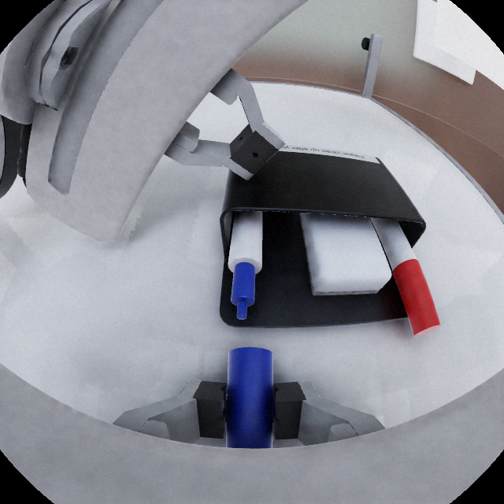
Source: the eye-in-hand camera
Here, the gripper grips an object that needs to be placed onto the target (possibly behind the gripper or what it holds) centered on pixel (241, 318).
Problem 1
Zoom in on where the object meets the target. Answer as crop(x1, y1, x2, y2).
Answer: crop(180, 290, 340, 450)
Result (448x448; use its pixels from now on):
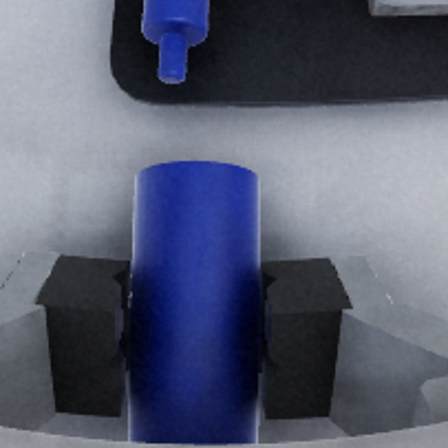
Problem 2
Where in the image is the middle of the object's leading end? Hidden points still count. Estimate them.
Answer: [197, 181]
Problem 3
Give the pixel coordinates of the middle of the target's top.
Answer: [171, 80]
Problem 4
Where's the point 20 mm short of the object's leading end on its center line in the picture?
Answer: [195, 308]
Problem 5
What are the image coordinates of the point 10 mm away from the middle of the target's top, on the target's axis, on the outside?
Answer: [168, 140]
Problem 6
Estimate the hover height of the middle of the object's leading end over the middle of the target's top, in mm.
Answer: 16.1
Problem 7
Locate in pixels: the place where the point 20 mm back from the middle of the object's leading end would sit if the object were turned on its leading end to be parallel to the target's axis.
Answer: [194, 309]
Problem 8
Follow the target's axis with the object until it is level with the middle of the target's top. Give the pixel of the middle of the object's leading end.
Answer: [199, 85]
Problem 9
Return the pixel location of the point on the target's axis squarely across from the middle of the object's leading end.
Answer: [167, 178]
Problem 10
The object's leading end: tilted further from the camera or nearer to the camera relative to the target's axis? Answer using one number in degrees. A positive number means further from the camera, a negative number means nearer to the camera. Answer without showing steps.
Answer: +7.3
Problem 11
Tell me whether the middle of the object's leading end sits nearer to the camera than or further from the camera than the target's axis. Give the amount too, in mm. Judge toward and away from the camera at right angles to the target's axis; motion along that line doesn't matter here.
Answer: 1.9 mm further
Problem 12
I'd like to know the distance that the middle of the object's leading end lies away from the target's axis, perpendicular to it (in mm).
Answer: 4.9
